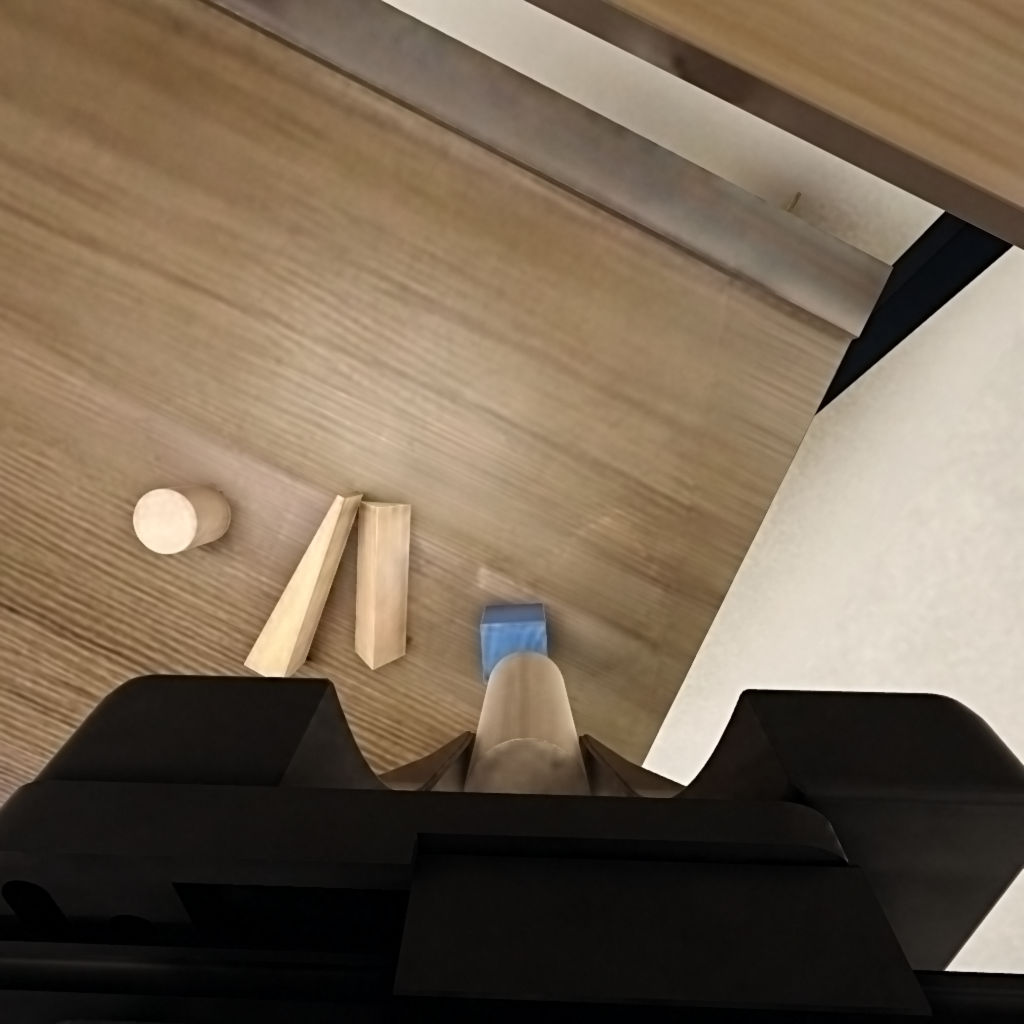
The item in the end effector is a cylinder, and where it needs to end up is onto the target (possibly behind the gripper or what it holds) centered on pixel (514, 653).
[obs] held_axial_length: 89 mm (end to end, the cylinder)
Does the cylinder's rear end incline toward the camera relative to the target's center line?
yes
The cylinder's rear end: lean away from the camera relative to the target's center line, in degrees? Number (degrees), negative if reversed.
-7.3
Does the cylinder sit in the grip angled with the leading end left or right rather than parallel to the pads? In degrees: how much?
left, 0.2 degrees
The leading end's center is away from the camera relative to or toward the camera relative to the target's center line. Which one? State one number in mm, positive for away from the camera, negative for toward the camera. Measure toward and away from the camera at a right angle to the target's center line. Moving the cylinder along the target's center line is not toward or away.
0
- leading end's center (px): (526, 688)
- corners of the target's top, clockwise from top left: (479, 623), (545, 620), (549, 683), (483, 686)
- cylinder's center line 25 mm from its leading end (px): (526, 710)
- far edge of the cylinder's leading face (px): (525, 727)
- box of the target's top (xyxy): [479, 620, 549, 686]
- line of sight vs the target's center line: 20.2 degrees
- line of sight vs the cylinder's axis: 16.1 degrees
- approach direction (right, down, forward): [0.02, -0.11, 0.99]
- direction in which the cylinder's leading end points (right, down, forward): [0.02, 0.02, 1.00]
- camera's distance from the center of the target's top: 26.0 cm
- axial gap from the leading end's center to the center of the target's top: 37 mm
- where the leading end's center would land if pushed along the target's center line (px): (525, 654)
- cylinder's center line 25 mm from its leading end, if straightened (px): (526, 719)
